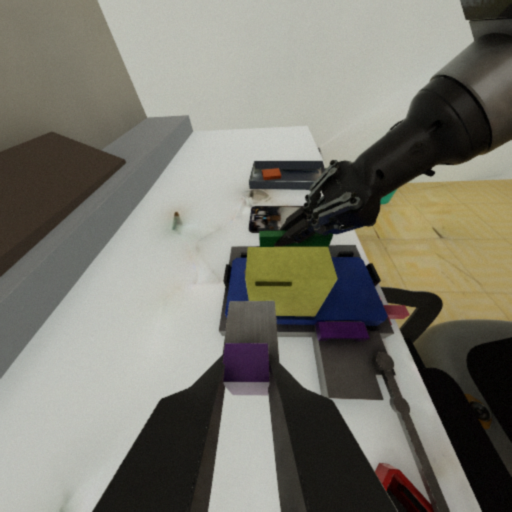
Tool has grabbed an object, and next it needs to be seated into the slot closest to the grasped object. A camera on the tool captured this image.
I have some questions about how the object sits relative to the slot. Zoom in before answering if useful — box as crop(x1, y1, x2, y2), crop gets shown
crop(160, 230, 360, 430)
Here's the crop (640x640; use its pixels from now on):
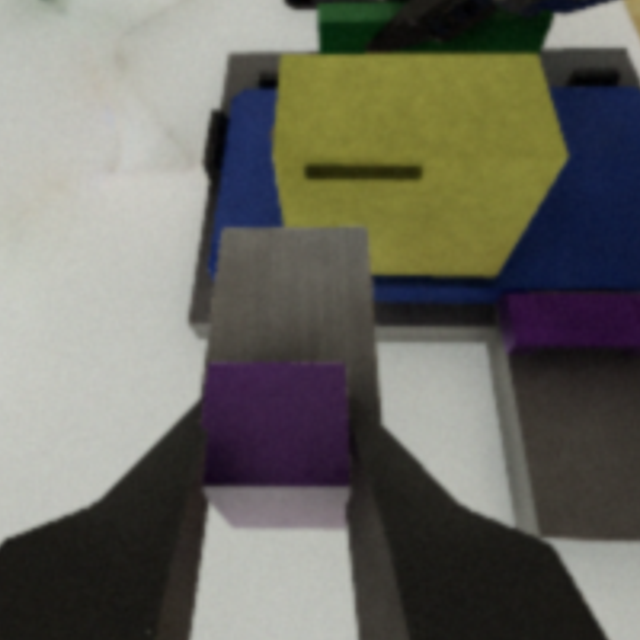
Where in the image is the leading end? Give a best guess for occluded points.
[295, 233]
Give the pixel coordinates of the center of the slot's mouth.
[363, 172]
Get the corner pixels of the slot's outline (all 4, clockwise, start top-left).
[303, 164], [424, 165], [420, 180], [304, 179]
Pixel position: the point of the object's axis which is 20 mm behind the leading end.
[292, 342]
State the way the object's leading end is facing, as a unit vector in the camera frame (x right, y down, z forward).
[0.01, -0.71, 0.70]
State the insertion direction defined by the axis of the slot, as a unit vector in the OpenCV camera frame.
[0.03, -0.78, 0.63]
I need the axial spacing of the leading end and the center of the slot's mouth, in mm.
24.9
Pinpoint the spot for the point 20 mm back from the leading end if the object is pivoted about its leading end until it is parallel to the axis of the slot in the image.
[289, 346]
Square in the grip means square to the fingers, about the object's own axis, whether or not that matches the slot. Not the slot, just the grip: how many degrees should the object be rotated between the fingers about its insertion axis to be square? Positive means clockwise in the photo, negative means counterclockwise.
6°
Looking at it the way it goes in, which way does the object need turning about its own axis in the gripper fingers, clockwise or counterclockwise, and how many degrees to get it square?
6° clockwise
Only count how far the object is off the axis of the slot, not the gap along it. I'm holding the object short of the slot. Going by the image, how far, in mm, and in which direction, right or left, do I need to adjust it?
14.4 mm, right
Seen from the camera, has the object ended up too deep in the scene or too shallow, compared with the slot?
Too shallow
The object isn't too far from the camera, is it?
No, it isn't.
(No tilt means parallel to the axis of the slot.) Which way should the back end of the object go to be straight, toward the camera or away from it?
Away from the camera, by 6°.
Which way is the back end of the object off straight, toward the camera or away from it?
Toward the camera, by 6°.
